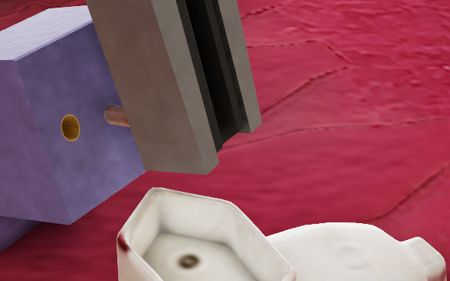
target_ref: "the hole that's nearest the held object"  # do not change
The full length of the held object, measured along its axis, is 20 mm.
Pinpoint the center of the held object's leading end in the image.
(108, 114)

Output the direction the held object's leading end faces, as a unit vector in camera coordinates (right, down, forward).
[-0.78, -0.08, 0.62]

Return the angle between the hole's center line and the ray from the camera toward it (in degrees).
41.1°

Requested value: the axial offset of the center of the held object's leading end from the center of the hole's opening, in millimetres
2 mm

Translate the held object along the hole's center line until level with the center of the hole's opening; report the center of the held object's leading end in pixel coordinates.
(100, 113)

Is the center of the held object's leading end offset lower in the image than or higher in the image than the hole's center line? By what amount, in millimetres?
higher, 3 mm

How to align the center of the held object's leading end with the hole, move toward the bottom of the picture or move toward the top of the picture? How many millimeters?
down, 3 mm

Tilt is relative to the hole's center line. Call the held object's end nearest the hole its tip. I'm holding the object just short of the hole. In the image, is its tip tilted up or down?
Up

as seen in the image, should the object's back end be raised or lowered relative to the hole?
it should be raised.

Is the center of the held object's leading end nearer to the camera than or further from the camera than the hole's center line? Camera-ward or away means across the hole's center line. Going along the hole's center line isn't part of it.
further

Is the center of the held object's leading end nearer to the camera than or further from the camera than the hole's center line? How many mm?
further, 7 mm
